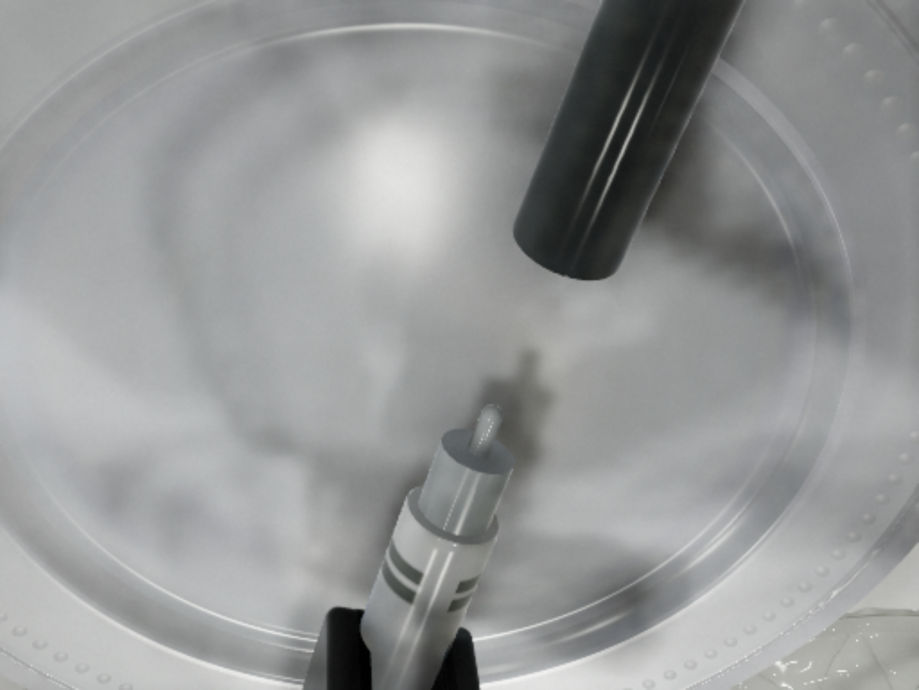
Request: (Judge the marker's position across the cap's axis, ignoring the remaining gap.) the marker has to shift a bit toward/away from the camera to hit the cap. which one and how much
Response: away, 5.8 mm
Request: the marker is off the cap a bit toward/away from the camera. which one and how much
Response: toward, 5.8 mm
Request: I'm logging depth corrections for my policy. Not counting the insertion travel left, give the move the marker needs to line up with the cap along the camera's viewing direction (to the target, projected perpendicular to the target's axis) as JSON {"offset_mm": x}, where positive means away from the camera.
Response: {"offset_mm": 5.8}
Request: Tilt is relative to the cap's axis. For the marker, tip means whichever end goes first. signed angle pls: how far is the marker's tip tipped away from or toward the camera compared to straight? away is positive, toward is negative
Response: +15°
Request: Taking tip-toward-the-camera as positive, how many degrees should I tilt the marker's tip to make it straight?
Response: 15 degrees
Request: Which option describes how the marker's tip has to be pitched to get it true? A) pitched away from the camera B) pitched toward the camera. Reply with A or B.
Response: B
